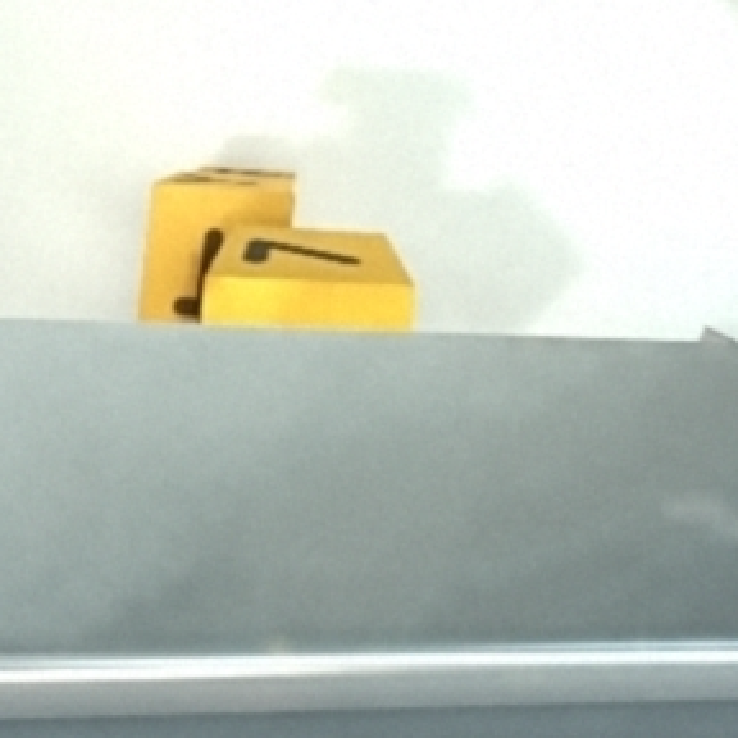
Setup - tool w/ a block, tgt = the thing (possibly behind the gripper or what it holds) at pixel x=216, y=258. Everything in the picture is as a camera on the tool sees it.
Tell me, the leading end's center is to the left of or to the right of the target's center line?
right

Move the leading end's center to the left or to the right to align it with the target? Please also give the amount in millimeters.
left, 32.3 mm

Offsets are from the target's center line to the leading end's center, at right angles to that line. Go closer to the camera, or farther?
Closer.

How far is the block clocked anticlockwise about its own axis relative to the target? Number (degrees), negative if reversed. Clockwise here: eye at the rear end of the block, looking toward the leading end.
1.0
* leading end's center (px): [304, 304]
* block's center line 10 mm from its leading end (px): [304, 317]
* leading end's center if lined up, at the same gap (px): [208, 272]
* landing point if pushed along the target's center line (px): [303, 288]
